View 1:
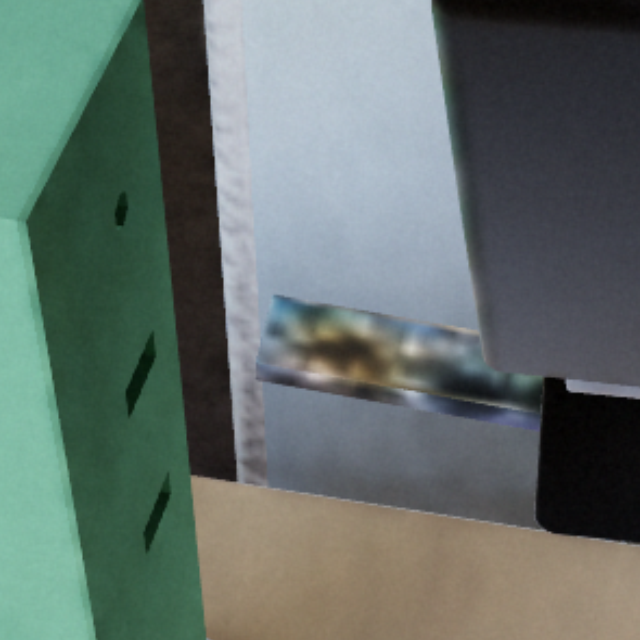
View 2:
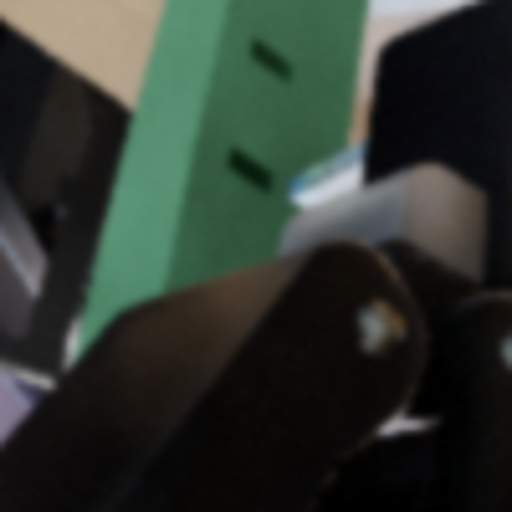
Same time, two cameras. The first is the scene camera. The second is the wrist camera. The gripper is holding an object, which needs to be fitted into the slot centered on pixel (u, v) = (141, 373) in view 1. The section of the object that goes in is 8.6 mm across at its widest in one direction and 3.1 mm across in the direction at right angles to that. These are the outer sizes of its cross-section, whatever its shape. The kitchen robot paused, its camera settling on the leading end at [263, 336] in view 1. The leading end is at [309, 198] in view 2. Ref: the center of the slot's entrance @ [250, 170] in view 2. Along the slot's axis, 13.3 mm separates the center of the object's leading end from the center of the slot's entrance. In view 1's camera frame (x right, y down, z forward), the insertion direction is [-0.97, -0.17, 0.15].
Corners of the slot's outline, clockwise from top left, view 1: [152, 328], [155, 356], [128, 419], [125, 392]
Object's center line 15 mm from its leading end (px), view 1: [415, 364]
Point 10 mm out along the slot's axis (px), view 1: [236, 389]
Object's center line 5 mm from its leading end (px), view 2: [333, 185]
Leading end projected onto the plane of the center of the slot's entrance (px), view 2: [244, 219]
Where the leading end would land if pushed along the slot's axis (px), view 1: [131, 316]
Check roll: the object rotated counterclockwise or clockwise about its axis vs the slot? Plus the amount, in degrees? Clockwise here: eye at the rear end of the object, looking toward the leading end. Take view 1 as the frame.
9.9 deg counterclockwise
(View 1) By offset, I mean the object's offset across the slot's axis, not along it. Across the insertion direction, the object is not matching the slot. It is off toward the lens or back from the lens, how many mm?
Toward the lens, 6.5 mm.
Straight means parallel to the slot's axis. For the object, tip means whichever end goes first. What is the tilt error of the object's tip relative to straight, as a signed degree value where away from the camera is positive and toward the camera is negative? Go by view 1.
-6.3°
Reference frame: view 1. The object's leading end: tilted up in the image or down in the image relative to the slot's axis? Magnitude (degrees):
1.4 deg up
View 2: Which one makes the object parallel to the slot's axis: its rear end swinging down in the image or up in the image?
Down
